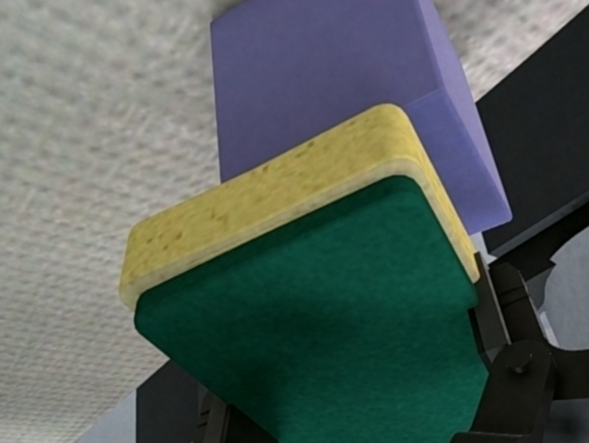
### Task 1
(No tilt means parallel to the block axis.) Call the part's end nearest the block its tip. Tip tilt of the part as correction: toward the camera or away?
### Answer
As correction, the tip should be tilted 15.1° toward the camera.
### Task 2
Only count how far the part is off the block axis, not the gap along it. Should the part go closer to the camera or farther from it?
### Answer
Farther
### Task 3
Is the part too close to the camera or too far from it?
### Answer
Too close
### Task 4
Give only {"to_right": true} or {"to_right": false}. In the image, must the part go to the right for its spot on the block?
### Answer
{"to_right": true}
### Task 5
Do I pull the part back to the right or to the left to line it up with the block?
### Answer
right
